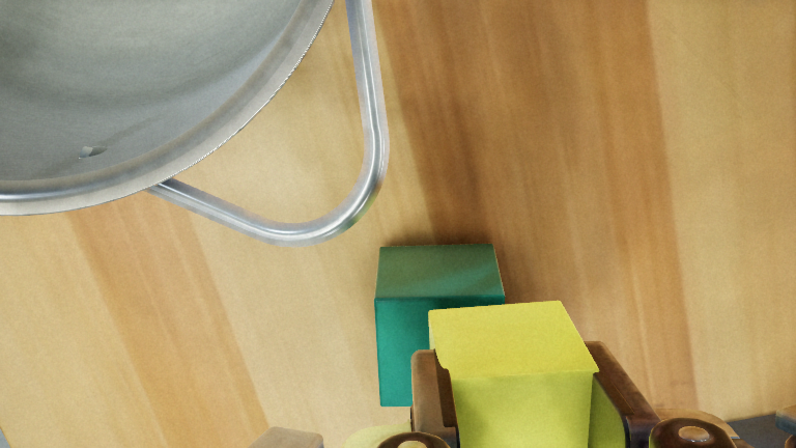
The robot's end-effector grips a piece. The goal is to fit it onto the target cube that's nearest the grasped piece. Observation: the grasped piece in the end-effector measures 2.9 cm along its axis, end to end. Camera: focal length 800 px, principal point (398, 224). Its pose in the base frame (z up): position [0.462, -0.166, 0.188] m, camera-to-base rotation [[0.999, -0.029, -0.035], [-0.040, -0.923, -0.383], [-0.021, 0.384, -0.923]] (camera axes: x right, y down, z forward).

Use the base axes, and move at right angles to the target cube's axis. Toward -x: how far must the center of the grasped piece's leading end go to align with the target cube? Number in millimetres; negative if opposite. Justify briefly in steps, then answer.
Move to the right ≈ -12.0 mm, along [1.00, 0.09, 0.00]
Move further from the camera ≈ -0.4 mm, along [0.09, -1.00, 0.00]
x: -12.0 × 1.0 + -0.4 × 0.09 = -12.0 mm
Answer: +12.0
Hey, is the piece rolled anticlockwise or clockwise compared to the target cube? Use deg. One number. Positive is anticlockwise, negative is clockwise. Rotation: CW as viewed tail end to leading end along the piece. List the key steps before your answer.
Across its leading end, its midline runs from (430, 367) to (559, 357)
Matched to the target cube, that would run from (430, 366) to (559, 357)
So it's rolled about 1° anticlockwise
Answer: +1
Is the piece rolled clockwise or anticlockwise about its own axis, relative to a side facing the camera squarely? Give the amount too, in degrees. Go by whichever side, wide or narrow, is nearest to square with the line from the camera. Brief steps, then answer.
Across its leading end, its midline runs from (430, 367) to (559, 357)
Square to the camera, that would run from (433, 382) to (557, 342)
So it's rolled about 16° clockwise
Answer: 16° clockwise
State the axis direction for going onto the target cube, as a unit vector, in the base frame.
[0.00, 0.00, -1.00]
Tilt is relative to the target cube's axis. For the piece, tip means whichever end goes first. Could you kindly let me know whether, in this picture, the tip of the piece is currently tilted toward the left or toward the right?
The tip is tilted toward the left.
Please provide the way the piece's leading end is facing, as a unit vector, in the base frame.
[-0.08, -0.03, -1.00]
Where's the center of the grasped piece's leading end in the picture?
(495, 362)
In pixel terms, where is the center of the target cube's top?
(440, 353)
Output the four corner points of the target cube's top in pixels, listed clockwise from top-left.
(372, 298), (506, 294), (504, 406), (379, 408)
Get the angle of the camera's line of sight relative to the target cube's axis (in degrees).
32
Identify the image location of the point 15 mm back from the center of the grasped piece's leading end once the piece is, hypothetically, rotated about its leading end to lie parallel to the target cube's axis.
(501, 401)
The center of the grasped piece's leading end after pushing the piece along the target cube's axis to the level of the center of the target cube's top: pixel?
(493, 350)
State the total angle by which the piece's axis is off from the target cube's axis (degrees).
5
